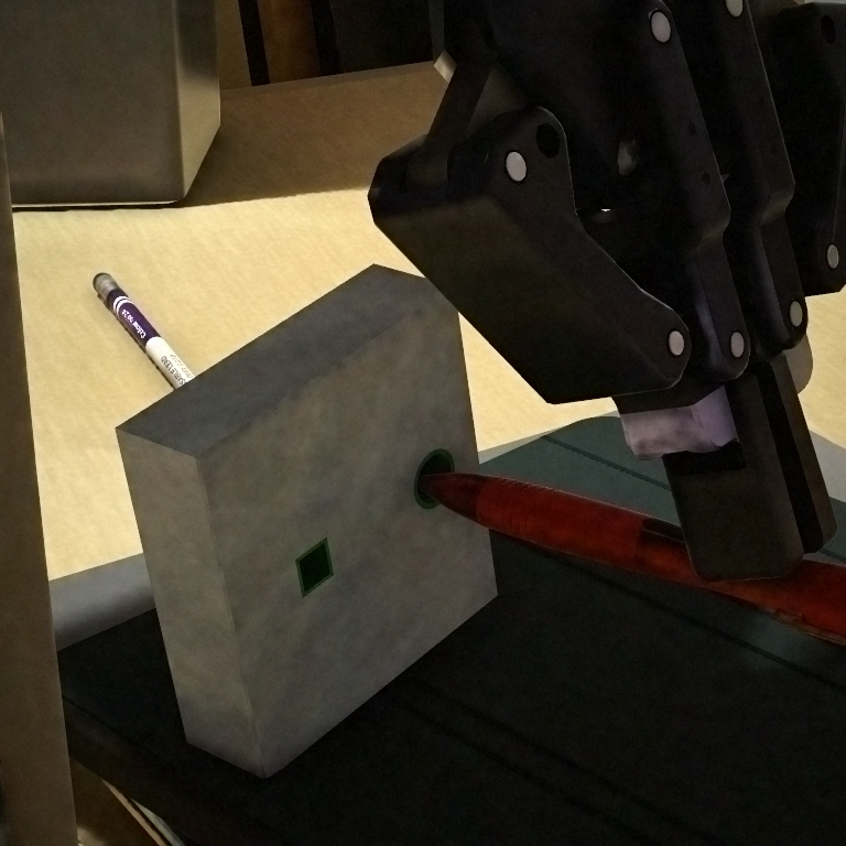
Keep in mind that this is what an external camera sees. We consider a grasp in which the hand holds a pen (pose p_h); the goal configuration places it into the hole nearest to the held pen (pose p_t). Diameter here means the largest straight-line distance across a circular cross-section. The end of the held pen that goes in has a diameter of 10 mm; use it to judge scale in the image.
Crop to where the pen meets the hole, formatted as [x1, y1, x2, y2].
[330, 360, 580, 610]
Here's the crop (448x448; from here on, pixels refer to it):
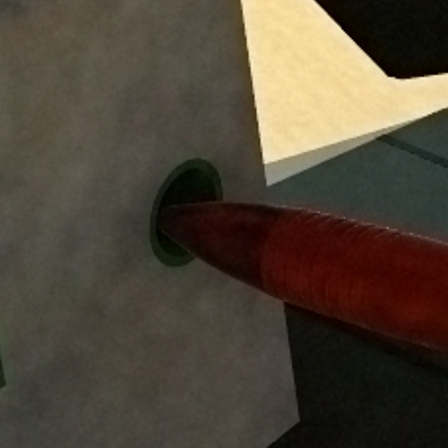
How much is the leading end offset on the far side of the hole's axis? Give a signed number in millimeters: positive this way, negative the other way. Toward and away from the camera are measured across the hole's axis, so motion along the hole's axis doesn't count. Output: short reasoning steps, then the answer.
Leading end at [163, 218], hole at [186, 212]
Gap along the axis ≈ 2.9 mm
Pushed straight in, it lands at [145, 212]
Its miss has a component of 39.0 px to the near side
Scale that way ≈ 5.16 px/mm
Offset = 39.0 / 5.16 = 7.6 mm
So: -7.6
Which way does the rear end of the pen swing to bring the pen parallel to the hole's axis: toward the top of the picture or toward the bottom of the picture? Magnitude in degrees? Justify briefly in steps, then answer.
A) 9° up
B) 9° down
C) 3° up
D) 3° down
Leading end at [163, 218]
30 mm back along its center line: [376, 277]
If it were straight, that would be at [366, 289]
The difference has a component of 13.9 px toward the top of the picture
At about 8.97 px/mm, that's 13.9 / 8.97 = 1.5 mm
Its rear end leans asin(1.5 / 30) = 3° that way, so its leading end points toward the bottom of the picture
So: D
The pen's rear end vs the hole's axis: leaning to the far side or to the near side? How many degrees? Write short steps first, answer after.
If it were straight, the pen would be seen about 53° from end-on
It's seen about 55° from end-on
Its rear end leans 55 - 53 = 2° to the far side, so its leading end points to the near side
So: far side, 2°
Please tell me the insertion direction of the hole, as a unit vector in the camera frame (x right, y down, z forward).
[-0.75, -0.25, 0.61]
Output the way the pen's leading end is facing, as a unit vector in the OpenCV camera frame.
[-0.79, -0.21, 0.58]
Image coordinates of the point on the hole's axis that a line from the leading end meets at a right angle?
[204, 219]
